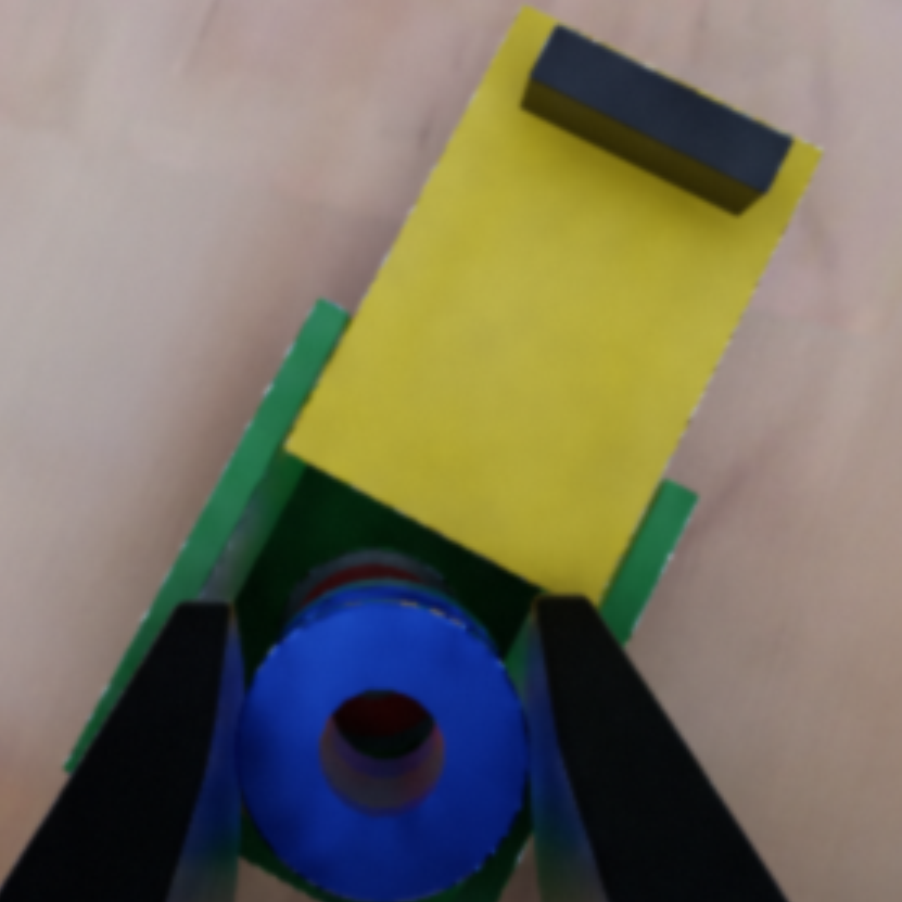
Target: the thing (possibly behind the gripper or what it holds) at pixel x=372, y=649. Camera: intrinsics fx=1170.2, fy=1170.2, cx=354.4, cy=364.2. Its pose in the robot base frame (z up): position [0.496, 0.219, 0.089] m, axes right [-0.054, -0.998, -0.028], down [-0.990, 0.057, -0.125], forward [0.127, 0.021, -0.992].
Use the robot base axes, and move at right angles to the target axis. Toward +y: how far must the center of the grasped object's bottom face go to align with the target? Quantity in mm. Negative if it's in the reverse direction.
1.1
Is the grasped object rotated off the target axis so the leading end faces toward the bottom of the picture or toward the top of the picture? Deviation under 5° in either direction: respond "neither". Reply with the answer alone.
neither
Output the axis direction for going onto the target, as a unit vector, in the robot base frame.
[0.00, 0.00, -1.00]
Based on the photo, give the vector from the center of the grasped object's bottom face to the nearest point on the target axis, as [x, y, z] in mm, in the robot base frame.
[2.3, 1.1, 0.0]
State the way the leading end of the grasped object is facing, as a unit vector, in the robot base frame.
[0.06, -0.02, -1.00]
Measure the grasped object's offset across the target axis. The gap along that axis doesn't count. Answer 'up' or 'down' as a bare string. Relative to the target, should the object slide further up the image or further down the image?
up
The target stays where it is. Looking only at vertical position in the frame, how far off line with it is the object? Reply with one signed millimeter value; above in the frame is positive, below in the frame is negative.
-2.3 mm
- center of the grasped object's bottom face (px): (384,705)
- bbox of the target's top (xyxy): [272, 548, 474, 753]
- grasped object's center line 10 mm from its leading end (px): (382,737)
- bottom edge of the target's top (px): (373,754)
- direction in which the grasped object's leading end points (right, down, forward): [0.04, 0.06, 1.00]
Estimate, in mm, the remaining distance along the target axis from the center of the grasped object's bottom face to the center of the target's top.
Unclear when looking along the axis: about 14 to 26 mm. A look from the side would settle it.
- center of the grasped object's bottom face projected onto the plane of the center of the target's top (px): (385,674)
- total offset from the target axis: 2.6 mm
